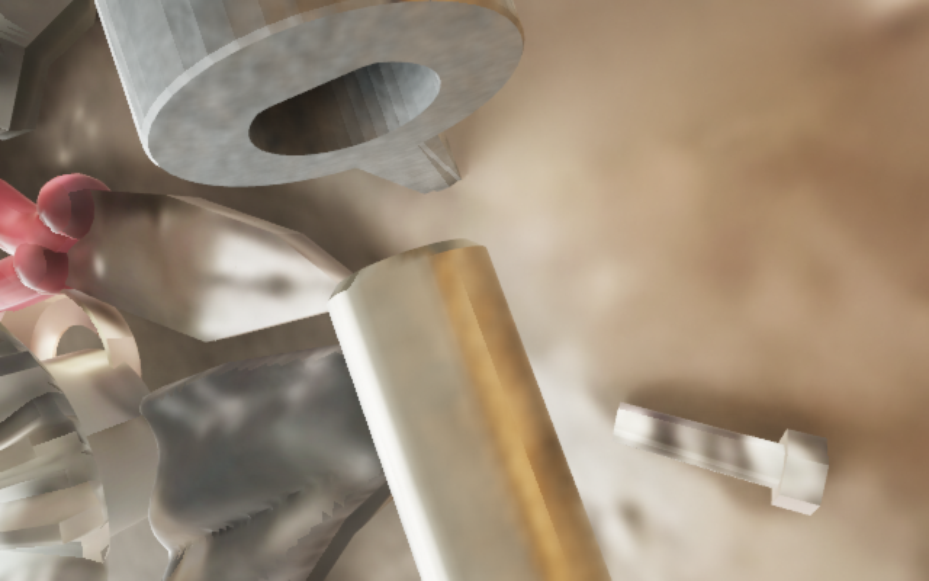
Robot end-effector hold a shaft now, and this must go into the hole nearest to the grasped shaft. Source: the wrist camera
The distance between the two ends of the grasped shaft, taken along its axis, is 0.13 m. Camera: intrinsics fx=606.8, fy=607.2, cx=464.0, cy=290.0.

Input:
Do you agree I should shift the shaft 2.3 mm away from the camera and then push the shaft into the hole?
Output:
Not yet. That move goes the wrong way. Swing the shaft's tail end 3° away from the camera, pivoting on its leading end. Shift the shaft 2.3 mm toward the camera. Then guide it straight in.
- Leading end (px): (404, 266)
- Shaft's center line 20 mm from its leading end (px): (462, 426)
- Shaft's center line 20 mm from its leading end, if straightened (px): (459, 426)
